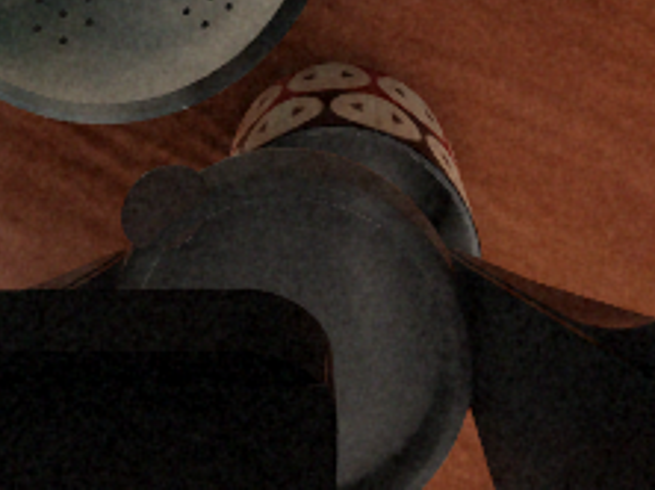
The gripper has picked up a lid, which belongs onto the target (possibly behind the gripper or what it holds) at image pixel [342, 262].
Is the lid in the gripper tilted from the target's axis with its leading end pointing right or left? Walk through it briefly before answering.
Leading end at (287, 316)
10 mm back along its center line: (287, 367)
If it were straight, that would be at (283, 366)
The difference has a component of 4.1 px right
At about 5.68 px/mm, that's 4.1 / 5.68 = 0.7 mm
Its tail end leans asin(0.7 / 10) = 4° that way, so its leading end points left
So: left
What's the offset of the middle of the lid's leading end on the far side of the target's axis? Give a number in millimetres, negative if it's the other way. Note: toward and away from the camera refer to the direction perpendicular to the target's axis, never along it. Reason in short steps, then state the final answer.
Leading end at (287, 316), target at (342, 262)
Gap along the axis ≈ 22.4 mm
Pushed straight on, it lands at (296, 231)
Its miss has a component of 26.1 px towards the camera
Scale that way ≈ 4.35 px/mm
Offset = 26.1 / 4.35 = 6.0 mm
So: -6.0
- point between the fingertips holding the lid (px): (282, 268)
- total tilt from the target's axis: 4 degrees
